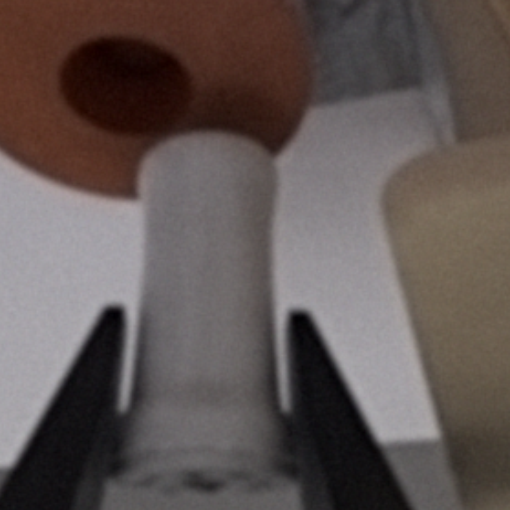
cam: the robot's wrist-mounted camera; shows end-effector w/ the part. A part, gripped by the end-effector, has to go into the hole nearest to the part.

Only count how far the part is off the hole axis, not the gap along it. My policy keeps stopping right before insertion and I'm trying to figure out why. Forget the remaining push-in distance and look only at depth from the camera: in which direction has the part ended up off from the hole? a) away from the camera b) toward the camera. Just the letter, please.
a

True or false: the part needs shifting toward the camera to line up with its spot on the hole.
True

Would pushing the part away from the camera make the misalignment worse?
Yes

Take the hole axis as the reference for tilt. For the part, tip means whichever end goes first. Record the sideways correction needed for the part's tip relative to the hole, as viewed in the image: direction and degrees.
Right, 3°

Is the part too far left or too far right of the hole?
right

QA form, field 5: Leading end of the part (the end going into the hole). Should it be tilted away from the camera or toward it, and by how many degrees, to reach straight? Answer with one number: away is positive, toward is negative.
8°
